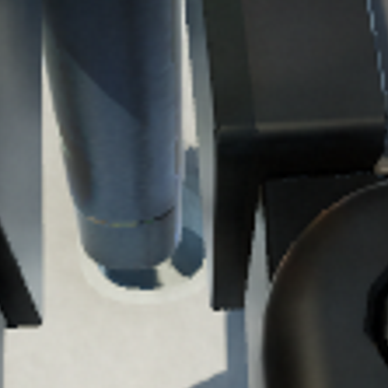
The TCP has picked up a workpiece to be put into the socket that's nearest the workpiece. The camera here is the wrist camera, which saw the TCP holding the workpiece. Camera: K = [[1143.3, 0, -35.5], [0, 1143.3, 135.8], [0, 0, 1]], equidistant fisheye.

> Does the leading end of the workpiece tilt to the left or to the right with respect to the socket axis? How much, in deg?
left, 4.2°
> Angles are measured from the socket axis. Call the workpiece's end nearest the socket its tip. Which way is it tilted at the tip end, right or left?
left
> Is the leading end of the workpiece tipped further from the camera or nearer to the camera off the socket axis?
nearer
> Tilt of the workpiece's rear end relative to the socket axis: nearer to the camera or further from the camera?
further
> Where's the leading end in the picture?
(130, 227)
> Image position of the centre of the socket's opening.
(149, 234)
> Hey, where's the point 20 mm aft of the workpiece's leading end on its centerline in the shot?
(121, 128)
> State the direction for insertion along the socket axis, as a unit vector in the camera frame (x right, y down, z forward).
[0.23, 0.45, 0.87]
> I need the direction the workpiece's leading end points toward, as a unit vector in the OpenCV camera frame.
[0.17, 0.51, 0.84]
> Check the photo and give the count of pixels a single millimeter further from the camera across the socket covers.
8.6
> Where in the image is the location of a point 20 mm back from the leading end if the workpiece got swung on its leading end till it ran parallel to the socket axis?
(108, 143)
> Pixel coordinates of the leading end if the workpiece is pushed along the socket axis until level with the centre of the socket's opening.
(133, 239)
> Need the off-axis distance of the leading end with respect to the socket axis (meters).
0.002 m
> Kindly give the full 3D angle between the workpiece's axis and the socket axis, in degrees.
5.5°
